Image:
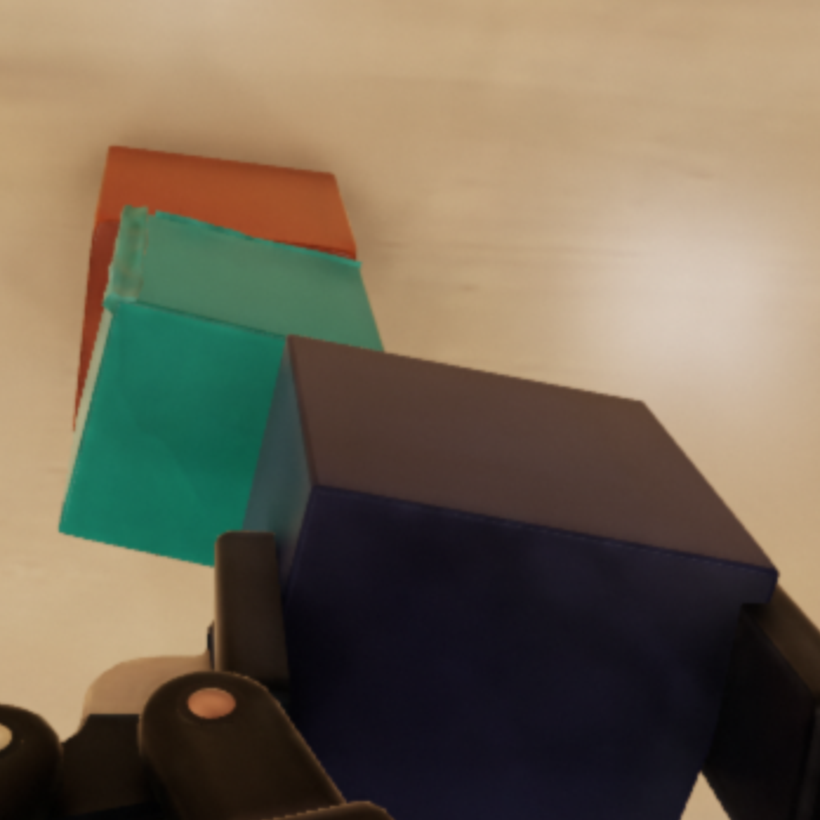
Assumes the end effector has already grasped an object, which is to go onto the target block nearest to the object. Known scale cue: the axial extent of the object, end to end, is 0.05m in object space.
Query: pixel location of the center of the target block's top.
[213, 450]

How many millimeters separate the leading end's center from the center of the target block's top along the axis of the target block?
33 mm

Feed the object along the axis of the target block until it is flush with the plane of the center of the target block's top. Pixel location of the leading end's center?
[392, 425]

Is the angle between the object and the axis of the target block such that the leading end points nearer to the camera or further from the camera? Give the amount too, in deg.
Further, 4.5 deg

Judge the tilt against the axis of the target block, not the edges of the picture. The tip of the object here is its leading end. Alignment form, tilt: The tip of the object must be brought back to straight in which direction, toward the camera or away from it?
The tip must be brought back 4.5° toward the camera.

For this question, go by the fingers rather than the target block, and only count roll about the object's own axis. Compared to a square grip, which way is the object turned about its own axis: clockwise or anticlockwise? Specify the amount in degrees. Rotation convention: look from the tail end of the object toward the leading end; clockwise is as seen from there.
Clockwise, 9.9 deg

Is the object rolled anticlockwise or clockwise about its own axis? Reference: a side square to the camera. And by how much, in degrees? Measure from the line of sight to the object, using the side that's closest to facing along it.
Clockwise, 29.7 deg

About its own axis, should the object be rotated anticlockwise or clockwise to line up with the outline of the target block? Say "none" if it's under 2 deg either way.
Clockwise
